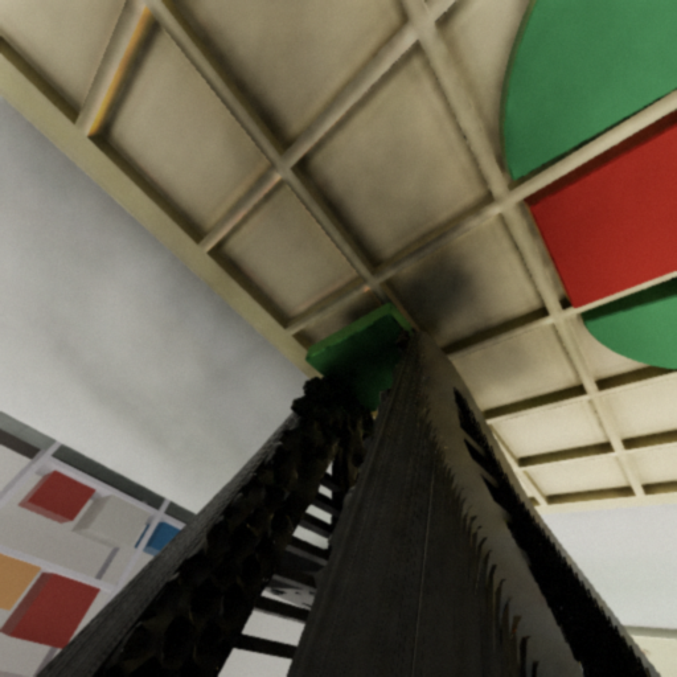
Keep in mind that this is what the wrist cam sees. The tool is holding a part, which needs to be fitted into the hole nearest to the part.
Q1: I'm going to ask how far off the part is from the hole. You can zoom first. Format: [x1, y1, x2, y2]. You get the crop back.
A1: [270, 120, 630, 480]
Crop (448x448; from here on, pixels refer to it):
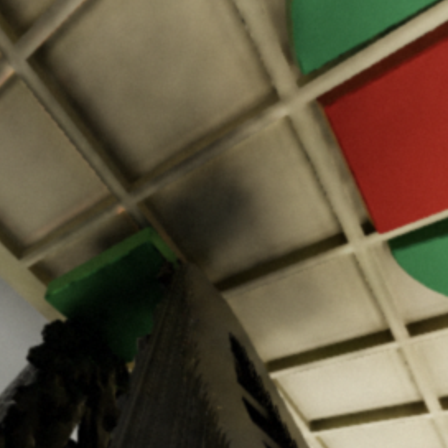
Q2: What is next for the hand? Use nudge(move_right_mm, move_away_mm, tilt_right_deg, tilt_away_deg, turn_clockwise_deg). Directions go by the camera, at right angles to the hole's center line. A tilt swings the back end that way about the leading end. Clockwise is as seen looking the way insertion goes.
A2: nudge(-5.4, 2.2, -1, -1, 1)
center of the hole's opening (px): (110, 284)
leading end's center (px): (134, 296)
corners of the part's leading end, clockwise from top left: (47, 282), (150, 224), (224, 311), (122, 349)
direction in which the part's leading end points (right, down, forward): [0.16, -0.66, 0.73]
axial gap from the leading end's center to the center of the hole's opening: 4.9 mm
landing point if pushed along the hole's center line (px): (136, 281)
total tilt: 2°
